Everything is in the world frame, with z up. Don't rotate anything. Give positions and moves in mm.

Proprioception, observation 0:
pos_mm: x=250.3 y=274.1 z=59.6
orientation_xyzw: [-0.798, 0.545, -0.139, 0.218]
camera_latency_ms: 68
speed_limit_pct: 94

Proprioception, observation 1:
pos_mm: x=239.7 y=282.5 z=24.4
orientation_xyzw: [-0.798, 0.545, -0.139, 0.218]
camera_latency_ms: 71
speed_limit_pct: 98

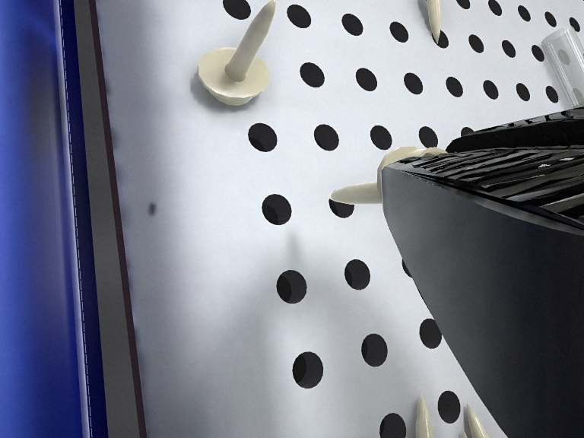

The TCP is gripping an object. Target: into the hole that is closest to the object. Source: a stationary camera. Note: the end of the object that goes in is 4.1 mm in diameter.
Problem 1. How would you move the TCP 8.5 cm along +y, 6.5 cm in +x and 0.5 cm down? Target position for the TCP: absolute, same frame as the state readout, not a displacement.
x=304.7 y=367.5 z=19.4
